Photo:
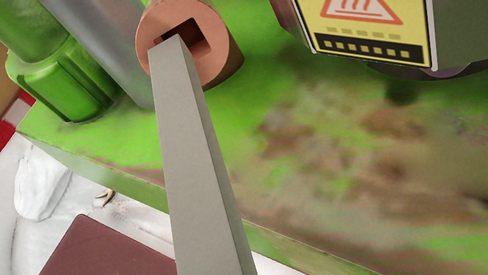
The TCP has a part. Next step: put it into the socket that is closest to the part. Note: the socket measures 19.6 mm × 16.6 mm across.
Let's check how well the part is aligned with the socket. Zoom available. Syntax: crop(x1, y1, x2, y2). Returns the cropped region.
crop(90, 0, 230, 140)
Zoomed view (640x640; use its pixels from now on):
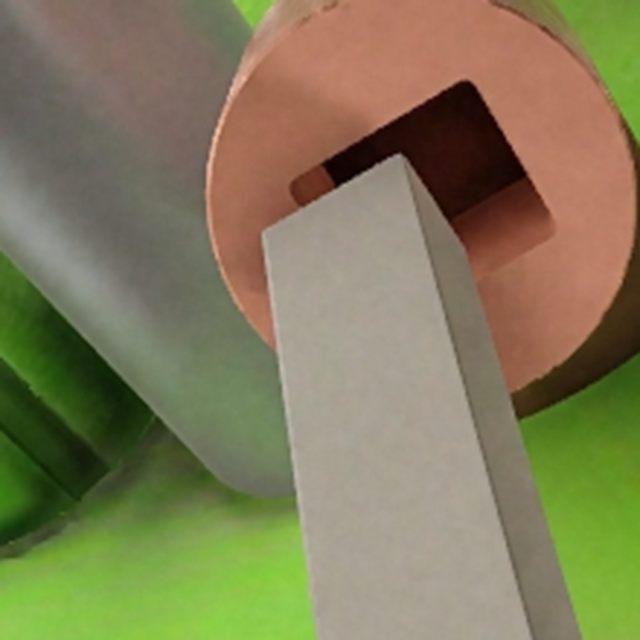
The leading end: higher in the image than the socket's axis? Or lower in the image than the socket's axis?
Lower
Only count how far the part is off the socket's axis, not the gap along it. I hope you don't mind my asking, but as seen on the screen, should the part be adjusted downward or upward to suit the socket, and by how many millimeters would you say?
Upward, 2.3 mm
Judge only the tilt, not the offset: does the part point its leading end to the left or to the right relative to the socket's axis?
Left
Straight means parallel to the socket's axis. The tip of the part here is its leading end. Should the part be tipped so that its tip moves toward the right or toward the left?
Its tip should move toward the right.
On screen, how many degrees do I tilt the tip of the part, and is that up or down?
12°, down
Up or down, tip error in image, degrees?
Up 12°
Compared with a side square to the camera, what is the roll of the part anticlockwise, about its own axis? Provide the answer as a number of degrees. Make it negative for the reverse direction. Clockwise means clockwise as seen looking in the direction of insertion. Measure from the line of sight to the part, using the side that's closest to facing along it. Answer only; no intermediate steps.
+20
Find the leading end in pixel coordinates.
(364, 240)
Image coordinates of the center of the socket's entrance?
(424, 208)
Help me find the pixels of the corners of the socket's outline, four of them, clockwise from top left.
(284, 184), (469, 75), (561, 231), (382, 336)
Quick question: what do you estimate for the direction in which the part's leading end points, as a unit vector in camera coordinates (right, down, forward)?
[-0.22, -0.58, 0.79]
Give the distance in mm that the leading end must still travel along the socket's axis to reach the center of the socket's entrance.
Unclear when looking along the axis: roughly 0 to 17 mm. A side view would settle it.
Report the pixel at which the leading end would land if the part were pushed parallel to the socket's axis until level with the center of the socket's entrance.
(364, 234)
